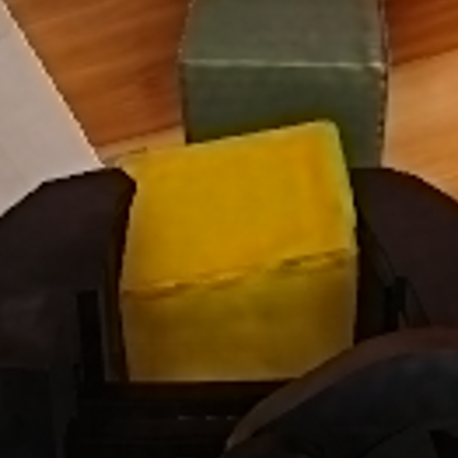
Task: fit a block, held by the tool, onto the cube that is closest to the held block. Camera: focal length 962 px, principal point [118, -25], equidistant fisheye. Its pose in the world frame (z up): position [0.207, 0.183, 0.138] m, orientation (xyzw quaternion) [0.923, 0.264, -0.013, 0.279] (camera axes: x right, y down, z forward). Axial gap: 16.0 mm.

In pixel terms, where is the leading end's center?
[243, 223]
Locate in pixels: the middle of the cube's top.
[283, 145]
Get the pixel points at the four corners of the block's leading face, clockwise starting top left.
[114, 153], [333, 113], [360, 284], [163, 316]
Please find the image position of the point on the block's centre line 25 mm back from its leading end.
[249, 349]
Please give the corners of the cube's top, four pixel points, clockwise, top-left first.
[174, 63], [391, 64], [379, 216], [187, 213]
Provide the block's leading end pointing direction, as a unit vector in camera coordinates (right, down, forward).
[0.08, -0.37, 0.93]
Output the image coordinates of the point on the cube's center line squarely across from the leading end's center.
[278, 221]
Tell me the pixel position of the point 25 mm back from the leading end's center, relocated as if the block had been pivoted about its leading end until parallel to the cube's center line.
[226, 371]
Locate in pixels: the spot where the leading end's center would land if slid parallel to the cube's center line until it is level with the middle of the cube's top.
[251, 147]
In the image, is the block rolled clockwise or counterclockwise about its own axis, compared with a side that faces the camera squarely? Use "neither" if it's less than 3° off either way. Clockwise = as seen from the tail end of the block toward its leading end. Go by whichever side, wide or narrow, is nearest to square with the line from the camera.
counterclockwise
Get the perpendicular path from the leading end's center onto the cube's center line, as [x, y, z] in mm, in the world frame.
[3.6, 3.2, 0.0]
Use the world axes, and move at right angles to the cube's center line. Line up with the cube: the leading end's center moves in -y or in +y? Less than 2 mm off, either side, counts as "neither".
+y
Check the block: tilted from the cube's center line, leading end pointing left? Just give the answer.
yes
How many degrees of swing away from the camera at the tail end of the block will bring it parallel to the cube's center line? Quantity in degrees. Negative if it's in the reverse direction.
9
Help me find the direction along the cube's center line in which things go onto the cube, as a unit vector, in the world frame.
[0.00, 0.00, -1.00]
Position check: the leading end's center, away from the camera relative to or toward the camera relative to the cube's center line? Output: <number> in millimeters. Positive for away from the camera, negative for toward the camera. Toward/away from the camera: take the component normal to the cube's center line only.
1
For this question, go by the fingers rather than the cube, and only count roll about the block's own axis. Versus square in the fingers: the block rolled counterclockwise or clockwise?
counterclockwise
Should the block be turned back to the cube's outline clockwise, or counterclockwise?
clockwise
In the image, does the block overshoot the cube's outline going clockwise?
No.
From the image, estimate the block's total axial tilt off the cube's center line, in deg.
11°
